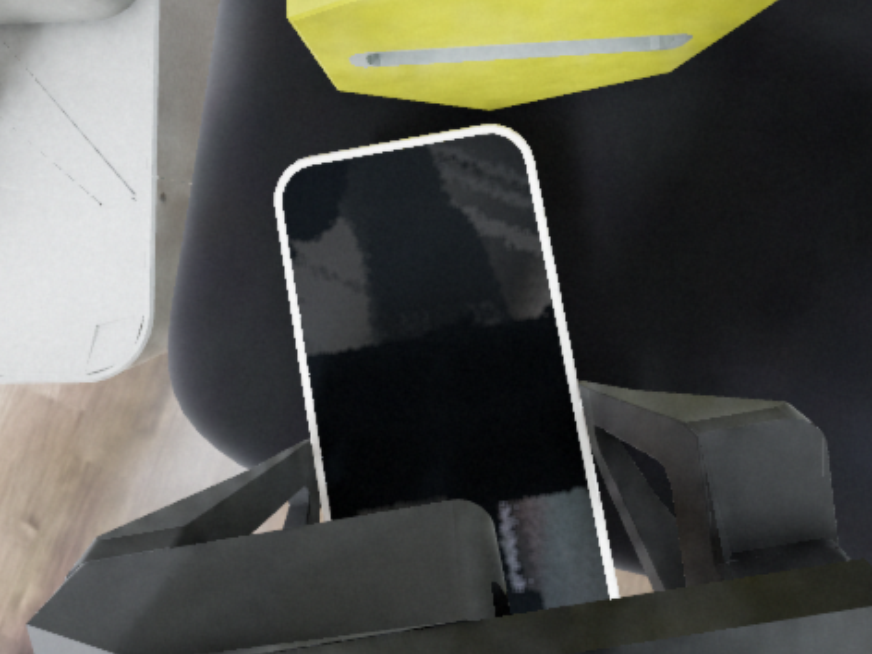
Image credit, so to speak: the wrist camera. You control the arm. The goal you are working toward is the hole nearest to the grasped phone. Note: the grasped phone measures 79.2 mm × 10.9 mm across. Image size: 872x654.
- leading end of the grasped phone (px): x=396, y=141
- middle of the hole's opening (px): x=517, y=51
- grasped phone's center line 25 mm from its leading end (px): x=410, y=222
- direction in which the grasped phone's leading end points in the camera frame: [-0.17, -0.98, 0.08]
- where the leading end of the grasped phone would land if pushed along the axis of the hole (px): x=393, y=83
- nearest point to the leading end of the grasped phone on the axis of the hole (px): x=521, y=120
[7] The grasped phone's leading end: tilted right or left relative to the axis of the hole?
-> left
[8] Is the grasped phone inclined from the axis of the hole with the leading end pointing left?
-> yes
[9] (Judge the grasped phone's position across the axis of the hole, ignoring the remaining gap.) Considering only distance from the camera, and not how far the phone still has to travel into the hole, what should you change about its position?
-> Move it closer to the camera
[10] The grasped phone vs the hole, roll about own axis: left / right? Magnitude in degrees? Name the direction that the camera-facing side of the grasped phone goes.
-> 1 deg left
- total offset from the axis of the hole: 42.3 mm
